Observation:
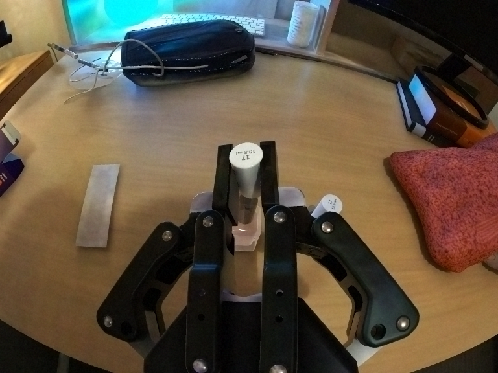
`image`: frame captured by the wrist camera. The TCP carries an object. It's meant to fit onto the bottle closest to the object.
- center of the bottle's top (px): x=248, y=199
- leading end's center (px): x=253, y=185
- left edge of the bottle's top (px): x=238, y=197
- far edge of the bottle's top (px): x=250, y=191
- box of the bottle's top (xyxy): [238, 191, 258, 208]
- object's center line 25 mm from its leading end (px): x=246, y=157
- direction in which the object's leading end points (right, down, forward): [0.14, 0.55, 0.82]
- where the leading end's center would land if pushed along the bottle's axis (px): x=247, y=208
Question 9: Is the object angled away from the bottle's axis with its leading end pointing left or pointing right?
right
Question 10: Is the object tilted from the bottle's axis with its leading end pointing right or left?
right
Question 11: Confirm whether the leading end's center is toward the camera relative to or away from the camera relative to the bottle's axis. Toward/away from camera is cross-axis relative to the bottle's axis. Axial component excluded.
toward
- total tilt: 14.8 degrees
